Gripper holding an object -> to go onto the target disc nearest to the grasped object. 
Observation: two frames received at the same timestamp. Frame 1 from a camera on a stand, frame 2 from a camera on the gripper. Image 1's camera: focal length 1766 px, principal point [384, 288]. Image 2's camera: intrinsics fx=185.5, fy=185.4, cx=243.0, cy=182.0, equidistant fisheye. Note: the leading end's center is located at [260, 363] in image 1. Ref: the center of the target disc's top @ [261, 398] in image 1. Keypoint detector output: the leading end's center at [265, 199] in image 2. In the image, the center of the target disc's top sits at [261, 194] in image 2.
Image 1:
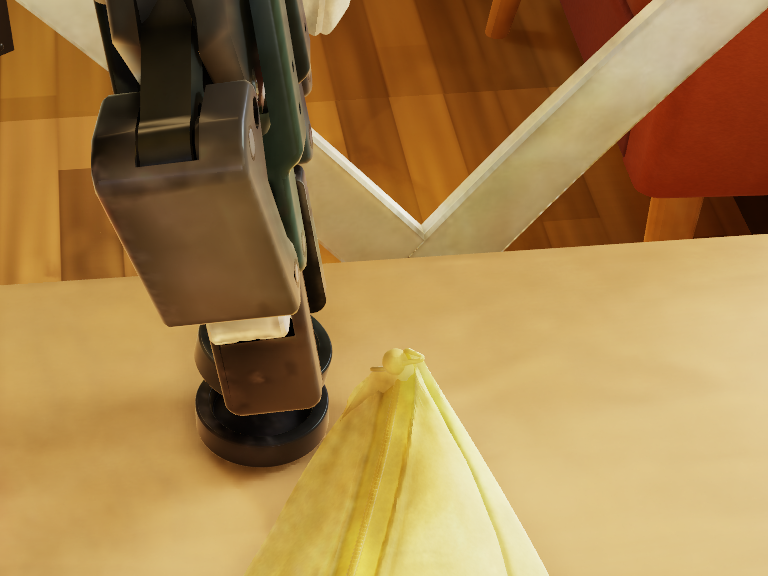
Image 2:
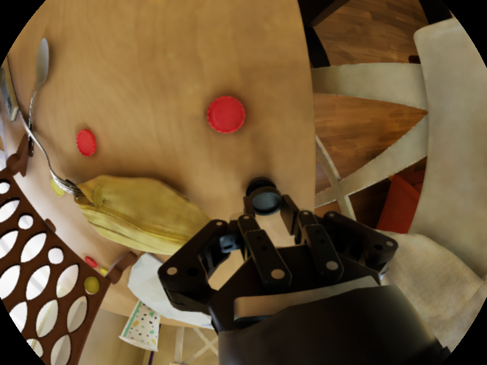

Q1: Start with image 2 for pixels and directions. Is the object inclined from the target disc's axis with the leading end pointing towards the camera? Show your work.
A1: If it were straight, the object would be seen about 34° from end-on
It's seen about 45° from end-on
Its back end leans 45 - 34 = 11° away from the camera, so its leading end points towards the camera
=> yes
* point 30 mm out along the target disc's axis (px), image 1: [260, 302]
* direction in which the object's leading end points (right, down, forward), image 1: [-0.22, 0.76, 0.61]
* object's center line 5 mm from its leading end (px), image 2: [266, 202]
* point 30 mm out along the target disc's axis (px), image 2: [264, 213]
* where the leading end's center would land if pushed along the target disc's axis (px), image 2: [264, 194]
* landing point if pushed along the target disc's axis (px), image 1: [261, 390]
